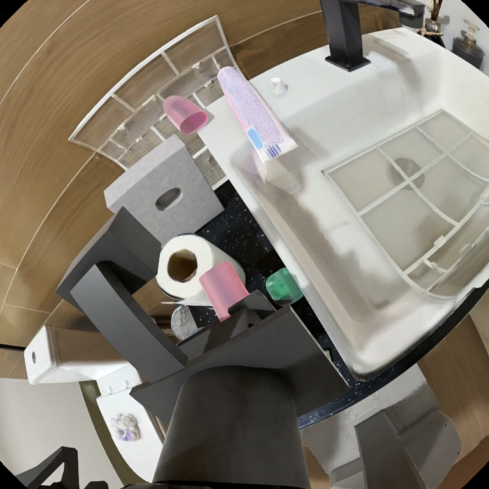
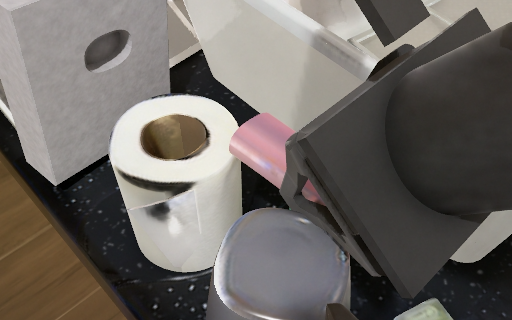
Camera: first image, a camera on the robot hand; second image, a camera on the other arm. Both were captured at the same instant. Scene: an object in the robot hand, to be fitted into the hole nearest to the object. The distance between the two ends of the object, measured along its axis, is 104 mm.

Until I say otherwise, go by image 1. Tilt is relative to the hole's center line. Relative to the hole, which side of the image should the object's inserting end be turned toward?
Left

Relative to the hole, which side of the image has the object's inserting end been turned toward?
Right

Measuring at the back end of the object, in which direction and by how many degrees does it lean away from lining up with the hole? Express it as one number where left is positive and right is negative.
+4°

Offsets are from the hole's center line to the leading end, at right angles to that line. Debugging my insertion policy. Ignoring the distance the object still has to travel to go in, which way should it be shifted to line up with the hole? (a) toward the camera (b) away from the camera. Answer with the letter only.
b

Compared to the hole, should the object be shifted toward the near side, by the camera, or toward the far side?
Toward the far side, 4.9 mm.

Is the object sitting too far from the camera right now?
No
